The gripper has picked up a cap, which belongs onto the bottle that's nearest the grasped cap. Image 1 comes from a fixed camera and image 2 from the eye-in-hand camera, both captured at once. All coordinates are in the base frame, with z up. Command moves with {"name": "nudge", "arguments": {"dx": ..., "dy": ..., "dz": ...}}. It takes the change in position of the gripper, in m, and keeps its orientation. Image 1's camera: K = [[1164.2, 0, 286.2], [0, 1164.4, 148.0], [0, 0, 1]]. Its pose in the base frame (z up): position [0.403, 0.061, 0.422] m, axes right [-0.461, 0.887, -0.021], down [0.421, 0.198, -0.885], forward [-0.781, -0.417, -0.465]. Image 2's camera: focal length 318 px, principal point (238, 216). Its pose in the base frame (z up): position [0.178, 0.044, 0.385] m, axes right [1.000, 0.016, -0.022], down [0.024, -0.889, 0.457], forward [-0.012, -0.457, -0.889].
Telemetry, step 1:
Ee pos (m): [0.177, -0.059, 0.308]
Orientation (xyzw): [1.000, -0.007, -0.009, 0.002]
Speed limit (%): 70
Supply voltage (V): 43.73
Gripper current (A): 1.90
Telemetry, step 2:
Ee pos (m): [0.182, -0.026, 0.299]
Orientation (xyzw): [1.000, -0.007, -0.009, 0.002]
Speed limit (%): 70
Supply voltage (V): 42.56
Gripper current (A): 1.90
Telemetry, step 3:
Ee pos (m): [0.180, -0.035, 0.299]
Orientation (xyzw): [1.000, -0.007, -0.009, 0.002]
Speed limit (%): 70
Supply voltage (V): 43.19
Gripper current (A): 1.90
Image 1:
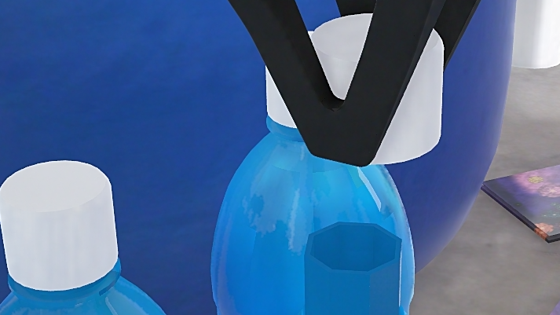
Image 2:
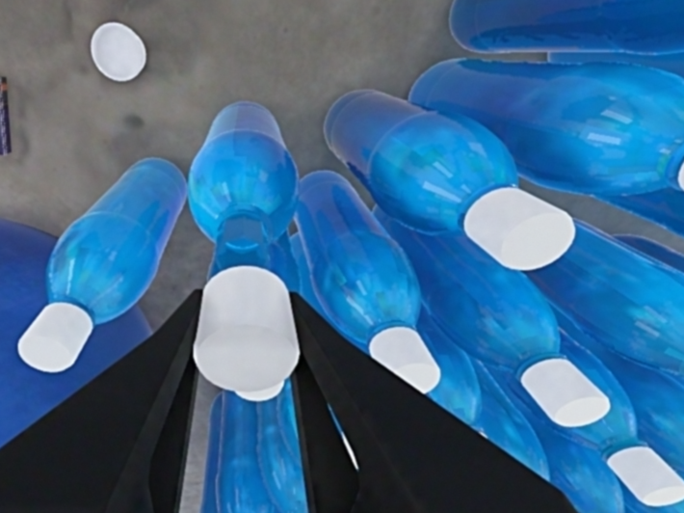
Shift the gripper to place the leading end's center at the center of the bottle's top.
{"name": "nudge", "arguments": {"dx": -0.002, "dy": -0.006, "dz": -0.034}}
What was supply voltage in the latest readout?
43.19 V
